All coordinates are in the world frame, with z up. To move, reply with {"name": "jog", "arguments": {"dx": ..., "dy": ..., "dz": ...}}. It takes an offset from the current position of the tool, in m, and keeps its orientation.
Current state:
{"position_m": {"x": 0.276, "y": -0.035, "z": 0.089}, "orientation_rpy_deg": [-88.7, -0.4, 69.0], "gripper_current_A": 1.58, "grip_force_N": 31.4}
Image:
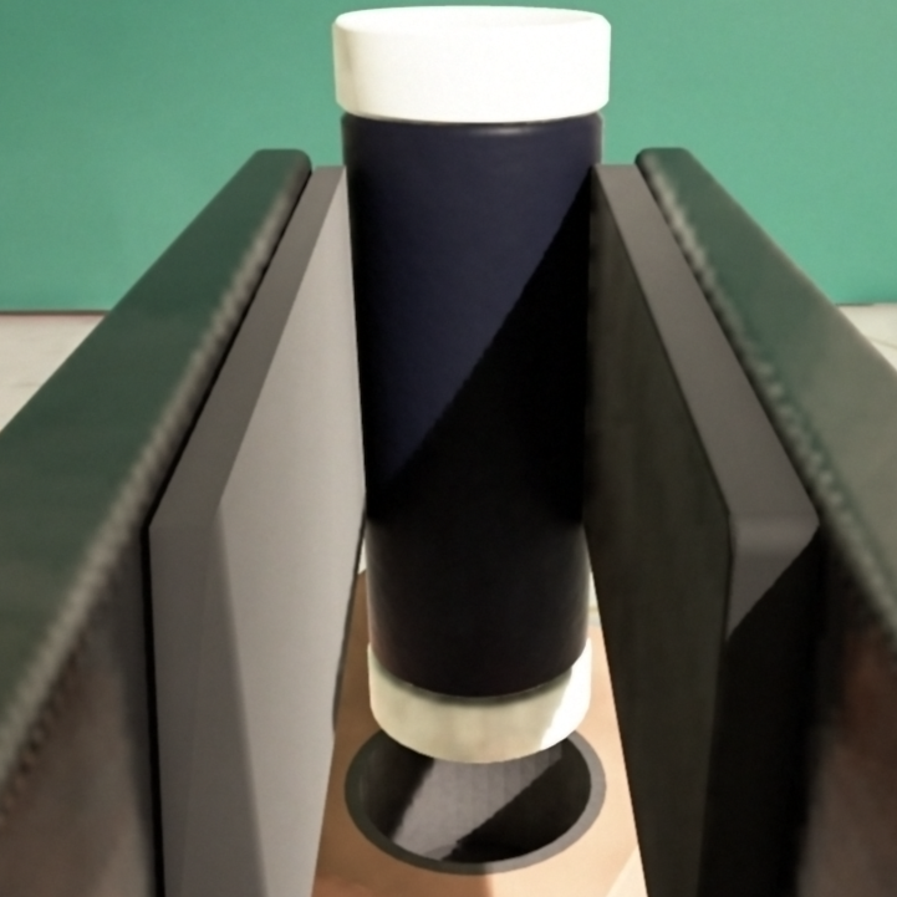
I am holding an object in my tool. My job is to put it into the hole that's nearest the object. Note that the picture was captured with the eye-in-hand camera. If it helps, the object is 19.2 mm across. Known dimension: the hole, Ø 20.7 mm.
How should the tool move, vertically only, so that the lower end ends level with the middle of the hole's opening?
{"name": "jog", "arguments": {"dx": 0.000, "dy": 0.000, "dz": -0.007}}
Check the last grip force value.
31.4 N
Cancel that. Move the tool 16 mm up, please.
{"name": "jog", "arguments": {"dx": 0.000, "dy": 0.000, "dz": 0.016}}
